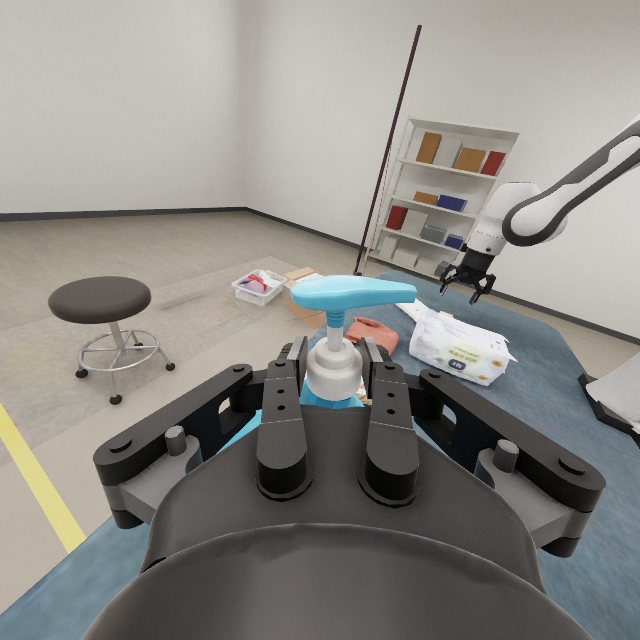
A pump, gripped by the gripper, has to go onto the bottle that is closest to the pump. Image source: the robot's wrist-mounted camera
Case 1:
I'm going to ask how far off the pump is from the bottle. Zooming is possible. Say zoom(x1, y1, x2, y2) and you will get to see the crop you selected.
zoom(280, 230, 470, 420)
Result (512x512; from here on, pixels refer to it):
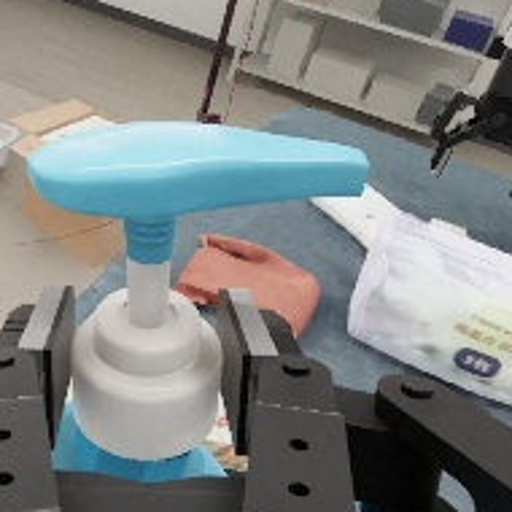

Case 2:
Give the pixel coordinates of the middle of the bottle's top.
[142, 415]

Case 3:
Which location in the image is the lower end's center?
[144, 402]

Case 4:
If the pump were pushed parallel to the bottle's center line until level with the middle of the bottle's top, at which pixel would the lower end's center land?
[140, 414]

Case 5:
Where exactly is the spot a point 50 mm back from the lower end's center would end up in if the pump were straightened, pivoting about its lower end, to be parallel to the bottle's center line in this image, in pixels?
[198, 232]

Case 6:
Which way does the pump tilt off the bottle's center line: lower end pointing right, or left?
Right

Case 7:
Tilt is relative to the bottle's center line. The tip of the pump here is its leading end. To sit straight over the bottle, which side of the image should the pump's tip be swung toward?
Left

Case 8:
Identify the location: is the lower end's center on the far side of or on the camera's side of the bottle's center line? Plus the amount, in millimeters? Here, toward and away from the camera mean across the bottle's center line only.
Far side, 0.1 mm
